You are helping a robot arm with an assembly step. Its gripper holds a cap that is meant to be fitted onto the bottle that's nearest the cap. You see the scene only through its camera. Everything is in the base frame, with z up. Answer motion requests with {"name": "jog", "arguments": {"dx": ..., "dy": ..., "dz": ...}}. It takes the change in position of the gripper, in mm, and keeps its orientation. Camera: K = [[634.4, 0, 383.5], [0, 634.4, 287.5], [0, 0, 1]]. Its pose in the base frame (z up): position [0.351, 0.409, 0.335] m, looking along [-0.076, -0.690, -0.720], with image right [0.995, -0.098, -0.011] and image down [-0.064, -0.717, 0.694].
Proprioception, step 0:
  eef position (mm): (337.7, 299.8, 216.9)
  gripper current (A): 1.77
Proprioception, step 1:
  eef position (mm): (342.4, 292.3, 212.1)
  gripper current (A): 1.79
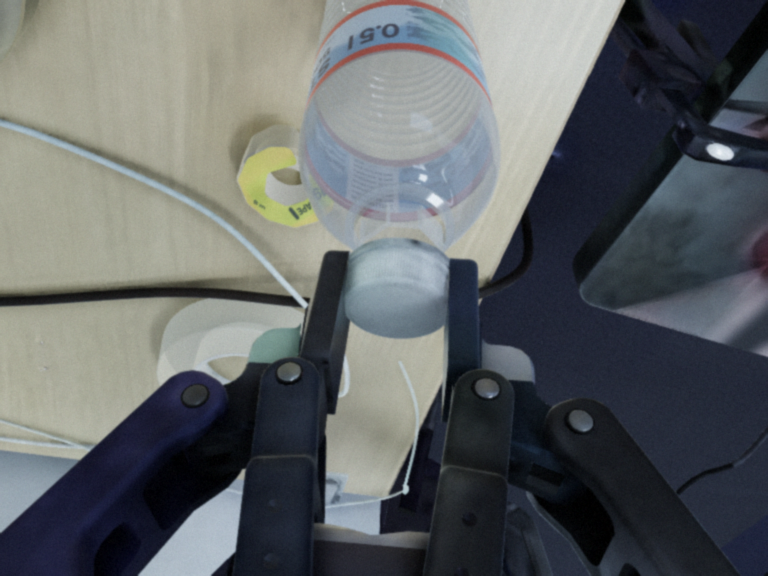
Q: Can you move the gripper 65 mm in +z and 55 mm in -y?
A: {"name": "jog", "arguments": {"dx": 0.0, "dy": -55.0, "dz": 65.0}}
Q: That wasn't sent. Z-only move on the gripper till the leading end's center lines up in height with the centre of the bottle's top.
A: {"name": "jog", "arguments": {"dx": 0.0, "dy": 0.0, "dz": -4.7}}
